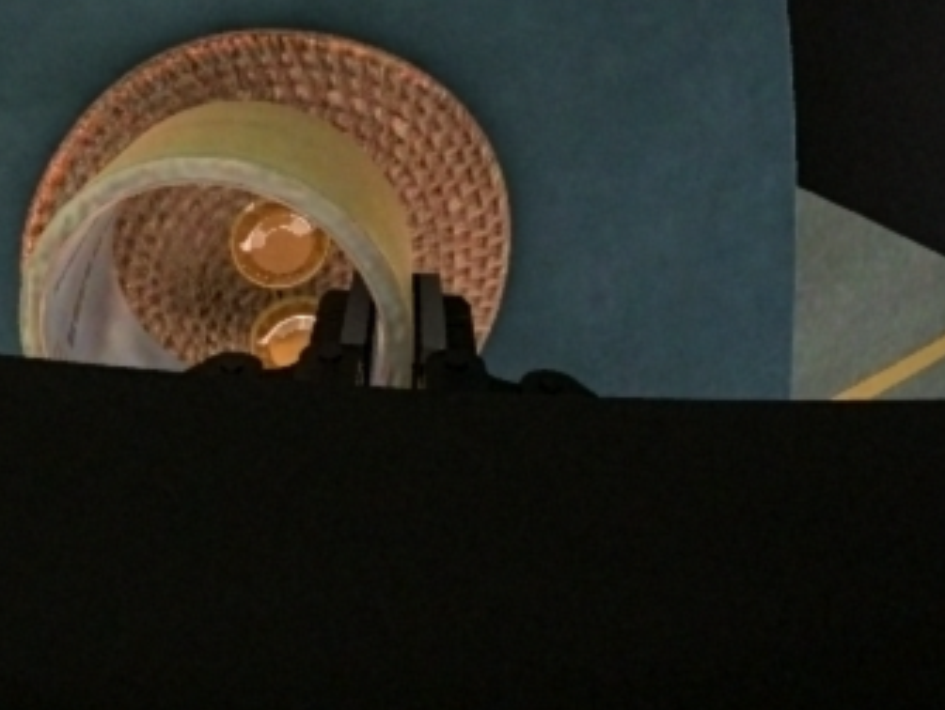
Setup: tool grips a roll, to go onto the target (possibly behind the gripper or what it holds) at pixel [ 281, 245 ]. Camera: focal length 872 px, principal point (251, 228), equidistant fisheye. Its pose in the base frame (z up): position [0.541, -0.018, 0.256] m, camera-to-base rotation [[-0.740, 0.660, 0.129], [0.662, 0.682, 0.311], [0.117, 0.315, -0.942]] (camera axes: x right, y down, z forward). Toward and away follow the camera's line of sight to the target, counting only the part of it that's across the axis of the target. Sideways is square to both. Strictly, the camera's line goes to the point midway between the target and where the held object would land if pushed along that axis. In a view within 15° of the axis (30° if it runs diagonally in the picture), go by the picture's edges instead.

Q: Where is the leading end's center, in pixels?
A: (247, 260)
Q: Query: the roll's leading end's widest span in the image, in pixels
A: 324 px
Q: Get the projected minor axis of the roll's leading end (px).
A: 294 px
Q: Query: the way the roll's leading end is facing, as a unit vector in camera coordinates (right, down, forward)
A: [0.16, -0.35, 0.92]
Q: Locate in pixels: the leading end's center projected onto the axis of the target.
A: (293, 270)
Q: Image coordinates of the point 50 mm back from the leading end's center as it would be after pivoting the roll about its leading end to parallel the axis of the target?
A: (273, 340)
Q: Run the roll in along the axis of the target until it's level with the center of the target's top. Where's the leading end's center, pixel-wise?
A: (239, 236)
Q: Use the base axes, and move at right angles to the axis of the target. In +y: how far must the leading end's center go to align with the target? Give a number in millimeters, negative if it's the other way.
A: 11.0
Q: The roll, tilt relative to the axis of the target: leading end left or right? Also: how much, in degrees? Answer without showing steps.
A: Right, 16 deg
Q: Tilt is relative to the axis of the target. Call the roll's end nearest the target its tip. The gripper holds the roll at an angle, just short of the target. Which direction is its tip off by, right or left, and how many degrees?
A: Right, 16 degrees
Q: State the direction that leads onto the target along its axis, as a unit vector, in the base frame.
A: [0.00, 0.00, -1.00]
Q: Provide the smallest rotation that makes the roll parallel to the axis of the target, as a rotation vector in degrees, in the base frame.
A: [-9, -13, 0]
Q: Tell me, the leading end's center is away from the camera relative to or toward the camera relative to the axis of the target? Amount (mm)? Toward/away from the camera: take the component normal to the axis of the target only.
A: Toward, 7.5 mm
